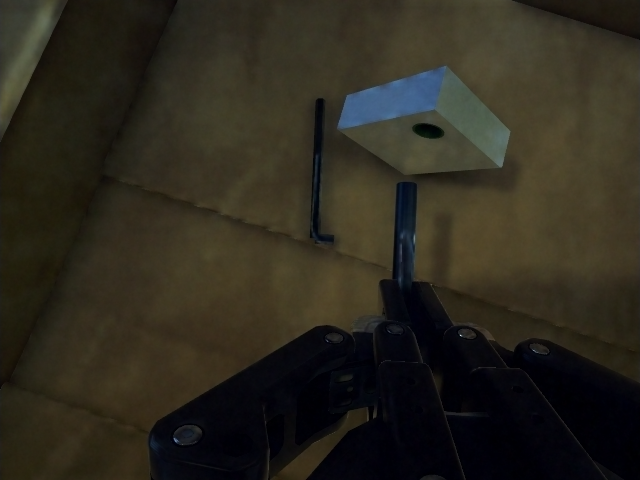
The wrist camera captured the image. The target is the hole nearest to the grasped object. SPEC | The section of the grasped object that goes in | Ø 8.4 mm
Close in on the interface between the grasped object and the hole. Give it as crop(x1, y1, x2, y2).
crop(310, 70, 490, 250)
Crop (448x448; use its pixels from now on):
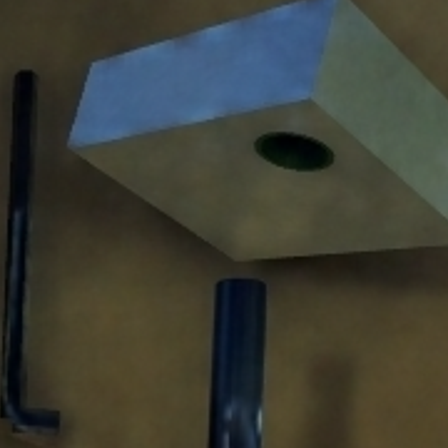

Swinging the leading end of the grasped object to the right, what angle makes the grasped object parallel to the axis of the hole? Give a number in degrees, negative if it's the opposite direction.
12

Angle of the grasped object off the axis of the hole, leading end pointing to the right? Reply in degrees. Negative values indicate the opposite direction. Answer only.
-12

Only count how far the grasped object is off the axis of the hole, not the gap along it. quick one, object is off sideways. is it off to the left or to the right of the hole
to the left

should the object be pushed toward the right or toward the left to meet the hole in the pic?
toward the right

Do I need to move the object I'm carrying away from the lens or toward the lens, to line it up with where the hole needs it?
I need to move it toward the lens.

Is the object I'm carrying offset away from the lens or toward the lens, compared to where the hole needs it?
It's offset away from the lens.

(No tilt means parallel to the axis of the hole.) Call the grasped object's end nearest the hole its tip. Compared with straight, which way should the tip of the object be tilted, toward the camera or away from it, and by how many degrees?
Away from the camera, 5°

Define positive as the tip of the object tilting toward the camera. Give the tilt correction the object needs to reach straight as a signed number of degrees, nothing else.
-5

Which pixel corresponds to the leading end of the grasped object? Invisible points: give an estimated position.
[241, 283]

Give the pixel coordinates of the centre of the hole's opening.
[293, 152]

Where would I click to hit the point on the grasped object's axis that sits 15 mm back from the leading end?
[237, 375]

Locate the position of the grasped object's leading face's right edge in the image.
[268, 284]

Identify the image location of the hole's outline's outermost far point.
[289, 166]

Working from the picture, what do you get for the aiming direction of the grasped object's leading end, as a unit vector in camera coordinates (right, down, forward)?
[0.06, -0.99, 0.10]

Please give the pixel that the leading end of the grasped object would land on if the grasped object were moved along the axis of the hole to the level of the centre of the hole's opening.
[276, 153]

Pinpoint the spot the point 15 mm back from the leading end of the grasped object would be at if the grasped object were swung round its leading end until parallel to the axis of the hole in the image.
[217, 371]
